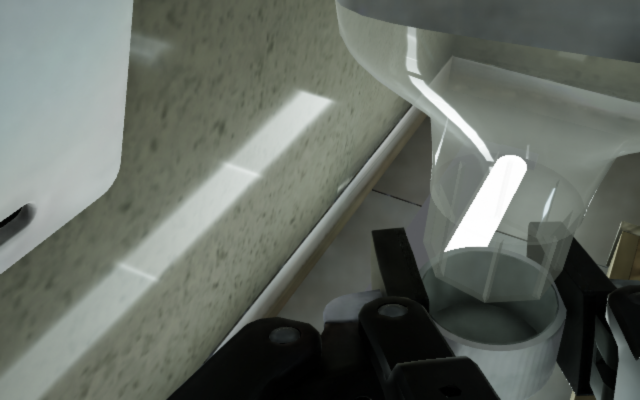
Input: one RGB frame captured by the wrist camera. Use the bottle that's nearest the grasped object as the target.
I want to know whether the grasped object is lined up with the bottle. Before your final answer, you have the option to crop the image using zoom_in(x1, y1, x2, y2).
zoom_in(360, 120, 620, 380)
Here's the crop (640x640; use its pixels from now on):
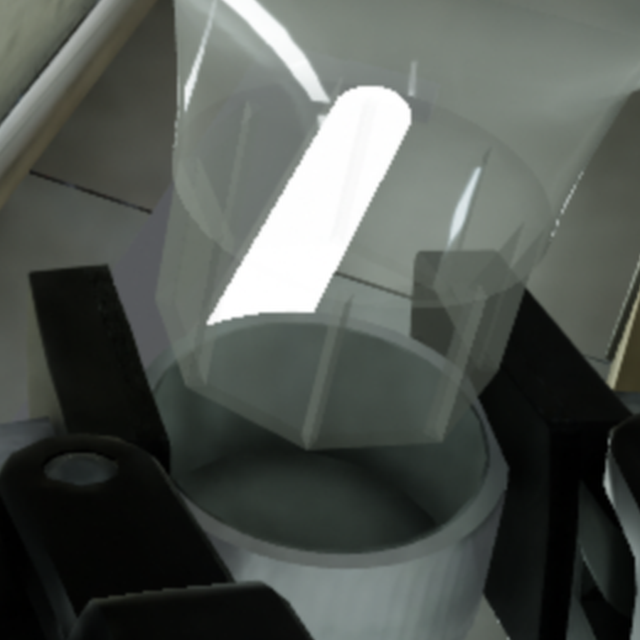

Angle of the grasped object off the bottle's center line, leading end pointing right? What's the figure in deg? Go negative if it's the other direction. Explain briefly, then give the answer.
Leading end at (315, 429)
10 mm back along its center line: (303, 516)
If it were straight, that would be at (293, 514)
The difference has a component of 9.9 px right
At about 12.27 px/mm, that's 9.9 / 12.27 = 0.8 mm
Its rear end leans asin(0.8 / 10) = 5° that way, so its leading end points left
=> -5

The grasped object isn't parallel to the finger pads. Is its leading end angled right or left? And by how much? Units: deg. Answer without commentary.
0°

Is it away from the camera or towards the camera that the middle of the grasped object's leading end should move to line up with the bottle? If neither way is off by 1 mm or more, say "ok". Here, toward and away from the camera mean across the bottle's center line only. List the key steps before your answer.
Leading end at (315, 429), bottle at (322, 333)
Gap along the axis ≈ 14.3 mm
Pushed straight on, it lands at (350, 293)
Its miss has a component of 45.7 px away from the camera
Scale that way ≈ 8.31 px/mm
Offset = 45.7 / 8.31 = 5.5 mm
=> Towards
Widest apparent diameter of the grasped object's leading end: 386 px
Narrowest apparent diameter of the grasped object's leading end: 254 px
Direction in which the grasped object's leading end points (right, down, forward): [-0.03, -0.81, -0.59]
